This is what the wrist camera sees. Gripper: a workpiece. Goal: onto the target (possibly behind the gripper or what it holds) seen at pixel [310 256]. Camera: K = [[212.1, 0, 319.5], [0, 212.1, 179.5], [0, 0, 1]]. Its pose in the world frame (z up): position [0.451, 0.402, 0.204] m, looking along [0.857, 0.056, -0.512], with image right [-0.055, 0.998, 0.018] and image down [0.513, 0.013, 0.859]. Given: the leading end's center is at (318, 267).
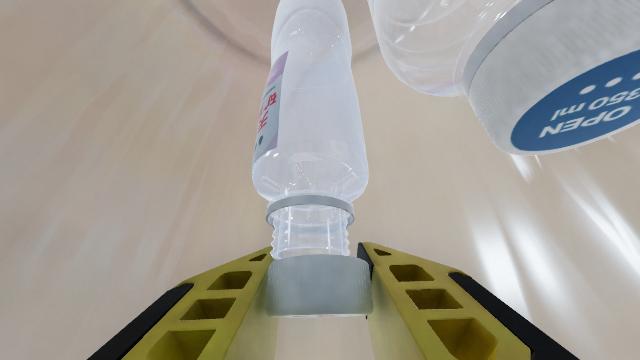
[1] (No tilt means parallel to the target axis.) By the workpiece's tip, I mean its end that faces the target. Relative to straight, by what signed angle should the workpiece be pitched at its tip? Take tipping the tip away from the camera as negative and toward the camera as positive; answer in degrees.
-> +3°
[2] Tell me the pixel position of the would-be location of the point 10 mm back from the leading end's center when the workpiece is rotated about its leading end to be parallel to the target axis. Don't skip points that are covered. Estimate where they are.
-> (319, 299)
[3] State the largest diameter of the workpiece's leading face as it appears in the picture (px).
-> 99
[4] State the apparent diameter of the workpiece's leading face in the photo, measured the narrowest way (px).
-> 22
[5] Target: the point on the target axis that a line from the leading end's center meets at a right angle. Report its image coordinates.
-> (310, 267)
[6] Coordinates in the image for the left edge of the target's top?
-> (270, 257)
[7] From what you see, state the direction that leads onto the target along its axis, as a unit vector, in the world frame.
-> [0.00, 0.00, -1.00]
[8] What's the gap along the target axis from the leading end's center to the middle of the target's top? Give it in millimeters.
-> 4 mm
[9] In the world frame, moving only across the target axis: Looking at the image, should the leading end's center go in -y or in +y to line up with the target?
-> -y
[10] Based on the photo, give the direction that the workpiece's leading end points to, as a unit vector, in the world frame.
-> [0.06, 0.00, -1.00]
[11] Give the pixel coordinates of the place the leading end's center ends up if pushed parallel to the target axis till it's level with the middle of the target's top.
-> (318, 257)
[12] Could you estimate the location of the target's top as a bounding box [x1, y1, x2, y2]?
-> [269, 247, 350, 263]
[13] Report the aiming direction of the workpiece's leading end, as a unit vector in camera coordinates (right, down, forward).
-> [-0.02, -0.83, 0.56]
